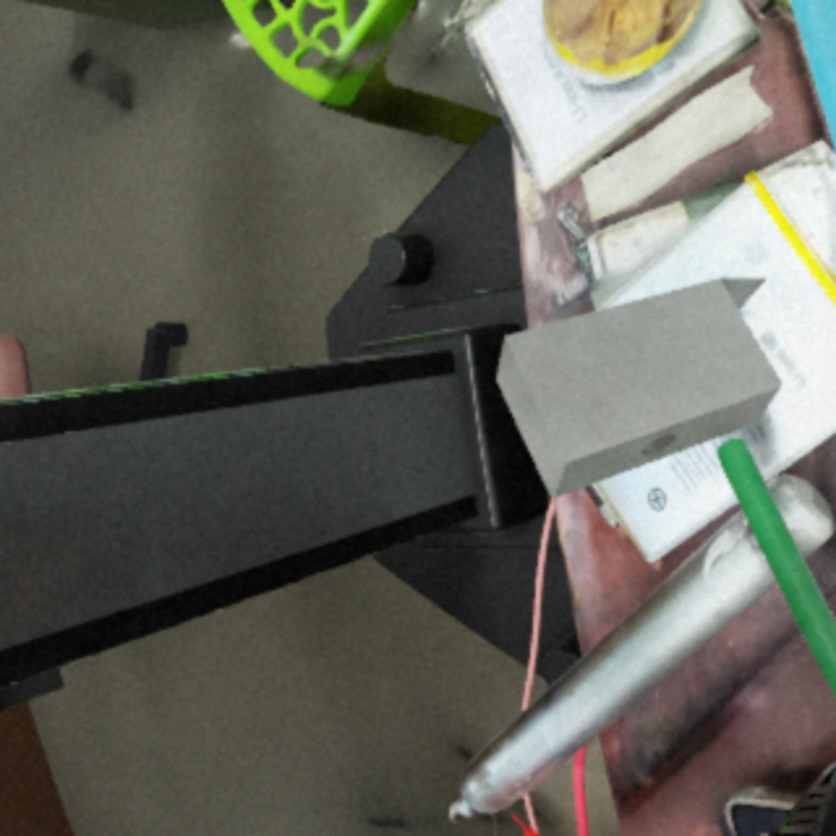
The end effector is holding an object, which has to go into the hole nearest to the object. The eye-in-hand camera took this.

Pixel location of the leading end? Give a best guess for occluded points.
(729, 446)
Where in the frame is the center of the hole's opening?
(658, 445)
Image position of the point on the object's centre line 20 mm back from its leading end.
(771, 531)
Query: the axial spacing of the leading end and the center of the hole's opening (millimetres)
9 mm
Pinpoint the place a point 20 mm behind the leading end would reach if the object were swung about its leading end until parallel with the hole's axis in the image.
(779, 531)
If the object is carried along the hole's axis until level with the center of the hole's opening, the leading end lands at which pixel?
(707, 407)
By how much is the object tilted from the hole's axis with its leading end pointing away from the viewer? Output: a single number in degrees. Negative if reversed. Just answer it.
10
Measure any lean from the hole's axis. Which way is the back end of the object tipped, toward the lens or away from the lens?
Toward the lens
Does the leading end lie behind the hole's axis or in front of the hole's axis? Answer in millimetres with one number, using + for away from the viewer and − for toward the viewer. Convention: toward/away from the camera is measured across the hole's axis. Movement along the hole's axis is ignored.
-6
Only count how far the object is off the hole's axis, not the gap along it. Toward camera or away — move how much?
6 mm away from the camera.
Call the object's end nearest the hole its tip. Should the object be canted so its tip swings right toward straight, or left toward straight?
Left
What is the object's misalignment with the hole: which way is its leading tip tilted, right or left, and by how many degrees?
Right, 4 degrees
